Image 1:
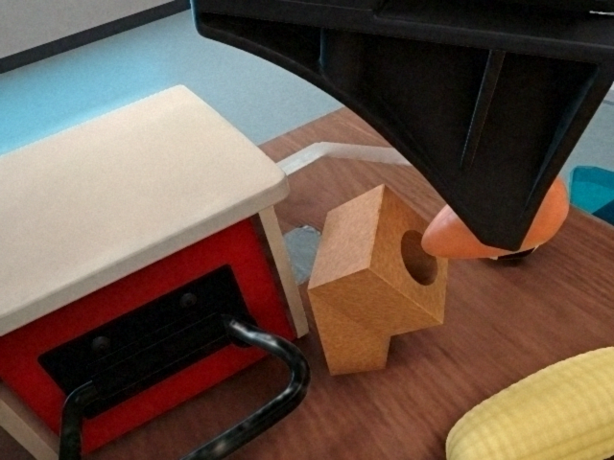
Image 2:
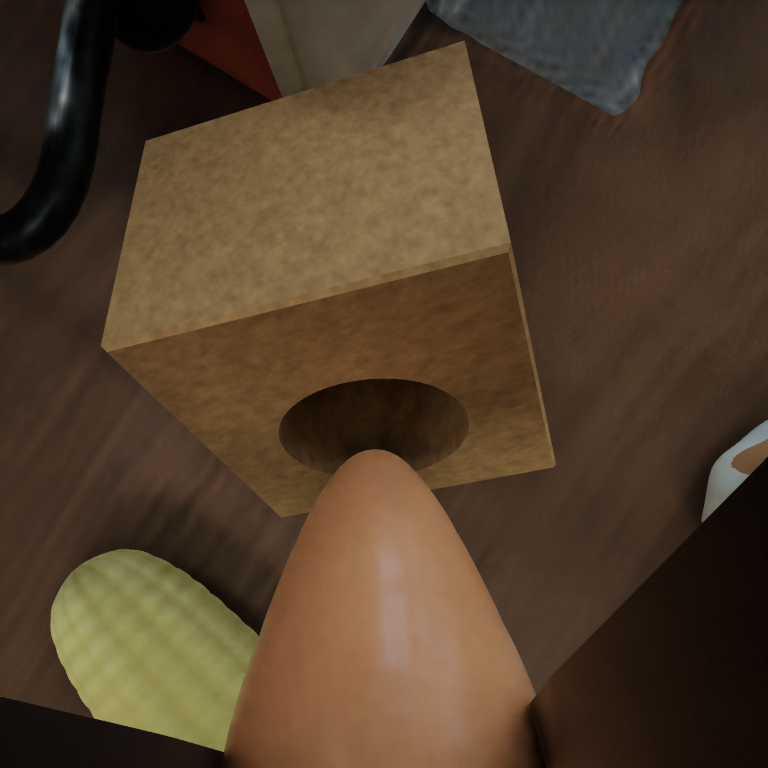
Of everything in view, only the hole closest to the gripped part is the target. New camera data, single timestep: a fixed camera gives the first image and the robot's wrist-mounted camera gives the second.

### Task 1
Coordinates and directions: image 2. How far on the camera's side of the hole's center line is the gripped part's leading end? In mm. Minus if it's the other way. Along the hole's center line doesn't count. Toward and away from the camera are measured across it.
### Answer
+3.9

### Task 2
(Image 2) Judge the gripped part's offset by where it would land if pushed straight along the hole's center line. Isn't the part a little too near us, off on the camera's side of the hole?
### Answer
Yes

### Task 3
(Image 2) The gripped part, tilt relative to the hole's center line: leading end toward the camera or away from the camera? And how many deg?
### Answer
4° away

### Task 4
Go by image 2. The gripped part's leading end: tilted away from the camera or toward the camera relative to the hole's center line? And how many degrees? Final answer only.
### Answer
4° away

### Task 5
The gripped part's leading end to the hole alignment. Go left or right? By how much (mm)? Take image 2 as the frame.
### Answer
0.4 mm right
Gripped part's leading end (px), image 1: (424, 247)
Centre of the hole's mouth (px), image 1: (419, 257)
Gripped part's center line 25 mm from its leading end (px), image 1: (476, 224)
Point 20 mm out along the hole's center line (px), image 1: (460, 242)
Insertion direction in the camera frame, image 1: [-0.65, 0.32, 0.69]
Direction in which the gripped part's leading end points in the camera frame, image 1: [-0.60, 0.37, 0.71]
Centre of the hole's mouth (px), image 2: (375, 433)
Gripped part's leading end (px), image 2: (373, 456)
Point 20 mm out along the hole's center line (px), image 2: (384, 587)
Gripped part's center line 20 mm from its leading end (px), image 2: (382, 622)
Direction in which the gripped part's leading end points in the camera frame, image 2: [-0.05, -0.78, 0.63]
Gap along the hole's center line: 5.4 mm
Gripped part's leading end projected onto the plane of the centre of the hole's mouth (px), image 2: (371, 417)
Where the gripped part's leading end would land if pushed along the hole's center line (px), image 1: (413, 251)

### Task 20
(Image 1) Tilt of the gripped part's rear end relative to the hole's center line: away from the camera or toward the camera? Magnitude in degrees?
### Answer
2° toward
